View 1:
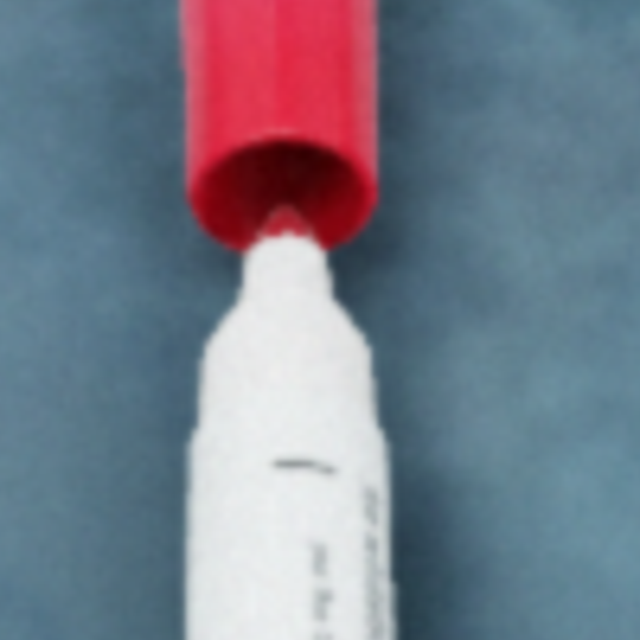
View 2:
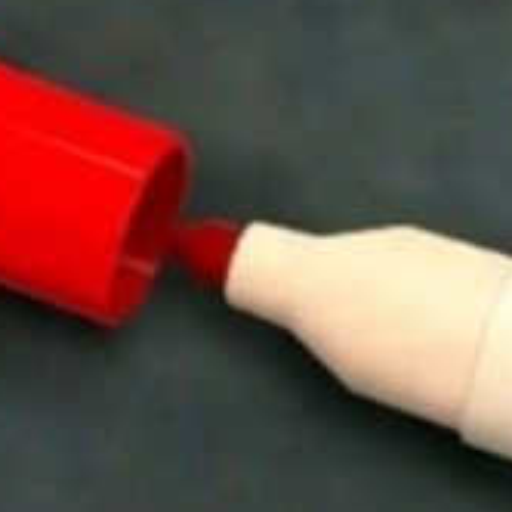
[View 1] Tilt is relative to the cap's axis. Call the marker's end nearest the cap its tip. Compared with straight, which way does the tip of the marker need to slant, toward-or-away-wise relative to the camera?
Toward the camera
